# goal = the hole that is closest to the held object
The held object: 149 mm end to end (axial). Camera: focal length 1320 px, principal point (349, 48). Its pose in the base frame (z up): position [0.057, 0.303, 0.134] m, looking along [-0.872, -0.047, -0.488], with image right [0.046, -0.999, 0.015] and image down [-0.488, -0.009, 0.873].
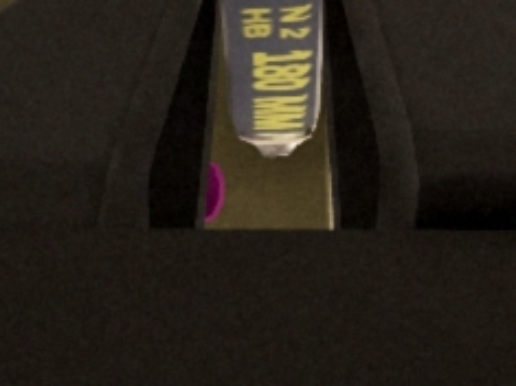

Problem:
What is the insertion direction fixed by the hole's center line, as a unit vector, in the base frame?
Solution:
[-1.00, -0.08, 0.00]
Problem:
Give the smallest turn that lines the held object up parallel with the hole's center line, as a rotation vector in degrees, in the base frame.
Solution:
[0, 3, 5]
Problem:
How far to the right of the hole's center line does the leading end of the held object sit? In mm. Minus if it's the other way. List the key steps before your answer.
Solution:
Leading end at (276, 152), hole at (170, 192)
Gap along the axis ≈ 8.2 mm
Pushed straight in, it lands at (280, 173)
Its miss has a component of 110.6 px to the right
Scale that way ≈ 6.05 px/mm
Offset = 110.6 / 6.05 = 18.3 mm
Answer: 18.3
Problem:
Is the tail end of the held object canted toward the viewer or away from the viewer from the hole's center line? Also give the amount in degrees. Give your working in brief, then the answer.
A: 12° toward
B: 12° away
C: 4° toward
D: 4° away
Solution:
Leading end at (276, 152)
30 mm back along its center line: (275, 72)
If it were straight, that would be at (257, 64)
The difference has a component of 12.4 px toward the viewer
At about 6.2 px/mm, that's 12.4 / 6.2 = 2.0 mm
Its tail end leans asin(2.0 / 30) = 4° that way, so its leading end points away from the viewer
Answer: C
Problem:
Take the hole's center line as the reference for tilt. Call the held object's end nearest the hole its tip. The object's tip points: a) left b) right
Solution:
a
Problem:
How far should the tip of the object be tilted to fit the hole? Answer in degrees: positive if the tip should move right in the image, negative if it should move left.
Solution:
+4°
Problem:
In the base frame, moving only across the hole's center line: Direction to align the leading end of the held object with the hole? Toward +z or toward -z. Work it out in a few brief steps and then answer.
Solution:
Move to the right ≈ -18.3 mm, along [0.08, -0.95, -0.29]
Move away from the viewer ≈ 2.6 mm, along [-0.02, 0.29, -0.96]
z: -18.3 × -0.29 + 2.6 × -0.96 = 2.8 mm
Answer: +z
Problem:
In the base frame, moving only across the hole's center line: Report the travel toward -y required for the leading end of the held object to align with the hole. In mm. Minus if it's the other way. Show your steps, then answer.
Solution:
Move to the right ≈ -18.3 mm, along [0.08, -0.95, -0.29]
Move away from the viewer ≈ 2.6 mm, along [-0.02, 0.29, -0.96]
y: -18.3 × -0.95 + 2.6 × 0.29 = 18.1 mm
Answer: -18.1
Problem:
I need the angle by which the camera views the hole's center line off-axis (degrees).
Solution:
25
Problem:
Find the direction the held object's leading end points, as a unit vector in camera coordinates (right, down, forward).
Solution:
[-0.05, 0.45, 0.89]
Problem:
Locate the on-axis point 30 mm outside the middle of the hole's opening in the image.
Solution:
(138, 112)
